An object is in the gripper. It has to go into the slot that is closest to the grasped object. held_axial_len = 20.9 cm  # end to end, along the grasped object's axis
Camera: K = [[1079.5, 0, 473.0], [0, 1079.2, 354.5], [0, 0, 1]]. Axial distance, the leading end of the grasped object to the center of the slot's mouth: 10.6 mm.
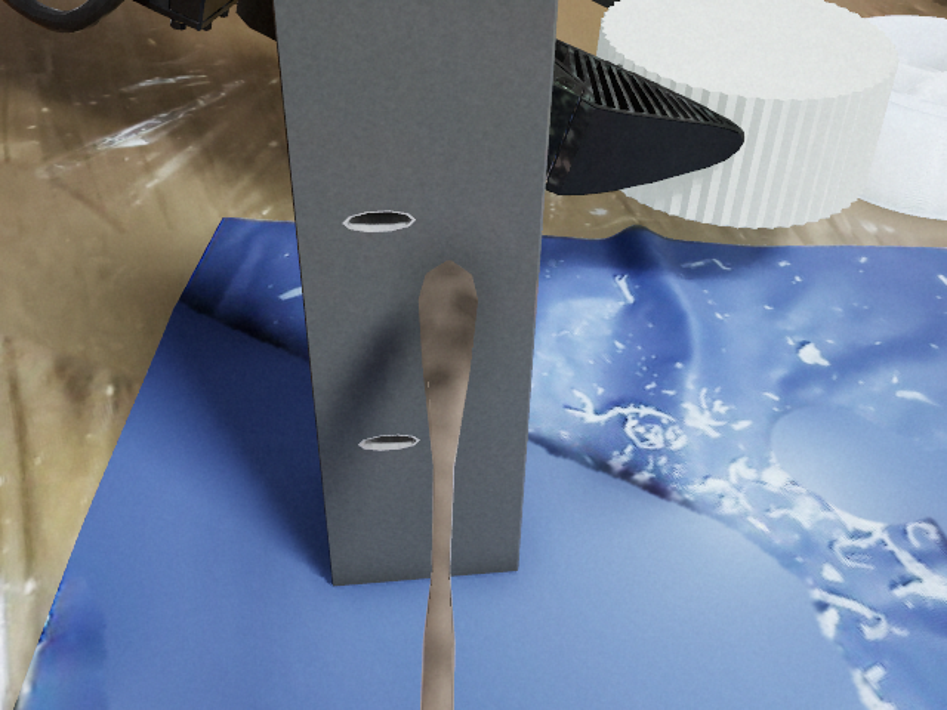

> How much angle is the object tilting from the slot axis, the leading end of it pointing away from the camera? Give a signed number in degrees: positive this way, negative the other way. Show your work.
If it were straight, the object would be seen about 35° from end-on
It's seen about 42° from end-on
Its tail end leans 42 - 35 = 7° further from the camera, so its leading end points nearer to the camera
Answer: -7
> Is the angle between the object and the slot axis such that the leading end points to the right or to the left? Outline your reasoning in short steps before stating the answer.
Leading end at (449, 261)
50 mm back along its center line: (443, 512)
If it were straight, that would be at (488, 479)
The difference has a component of 48.4 px to the left
At about 7.52 px/mm, that's 48.4 / 7.52 = 6.4 mm
Its tail end leans asin(6.4 / 50) = 7° that way, so its leading end points to the right
Answer: Right
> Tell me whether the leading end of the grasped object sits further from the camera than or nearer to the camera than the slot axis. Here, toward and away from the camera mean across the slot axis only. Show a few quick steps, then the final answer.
Leading end at (449, 261), slot at (379, 221)
Gap along the axis ≈ 10.6 mm
Pushed straight in, it lands at (442, 227)
Its miss has a component of 14.1 px further from the camera
Scale that way ≈ 4.89 px/mm
Offset = 14.1 / 4.89 = 2.9 mm
Answer: Further
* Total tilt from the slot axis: 10 degrees
